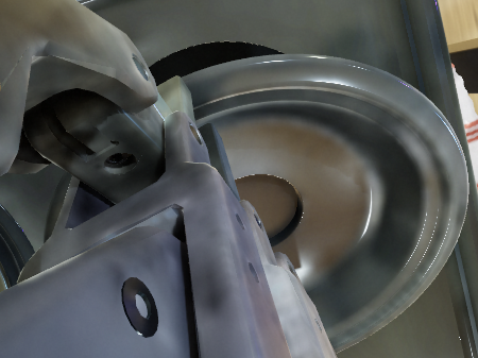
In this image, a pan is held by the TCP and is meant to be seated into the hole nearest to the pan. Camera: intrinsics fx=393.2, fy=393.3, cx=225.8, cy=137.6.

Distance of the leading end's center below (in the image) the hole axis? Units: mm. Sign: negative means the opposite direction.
8
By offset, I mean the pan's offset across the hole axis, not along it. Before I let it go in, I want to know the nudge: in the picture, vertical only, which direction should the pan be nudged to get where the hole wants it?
Up
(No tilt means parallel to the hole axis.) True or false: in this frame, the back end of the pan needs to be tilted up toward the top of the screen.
True
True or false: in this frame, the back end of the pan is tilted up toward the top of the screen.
False
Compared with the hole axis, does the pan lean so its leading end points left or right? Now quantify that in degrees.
8.5° left
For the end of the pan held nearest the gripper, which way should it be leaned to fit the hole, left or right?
left
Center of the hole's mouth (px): (227, 174)
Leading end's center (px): (251, 209)
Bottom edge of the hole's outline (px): (227, 300)
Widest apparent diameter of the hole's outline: 264 px
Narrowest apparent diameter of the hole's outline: 256 px
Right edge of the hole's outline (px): (358, 173)
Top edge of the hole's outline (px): (227, 39)
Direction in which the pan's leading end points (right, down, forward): [-0.16, -0.52, 0.84]
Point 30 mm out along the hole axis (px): (228, 184)
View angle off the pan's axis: 44.1°
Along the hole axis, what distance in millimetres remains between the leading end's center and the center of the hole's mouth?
Hard to tell when looking along the axis: roughly 34 to 60 mm. A side view would help.
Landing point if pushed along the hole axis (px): (245, 186)
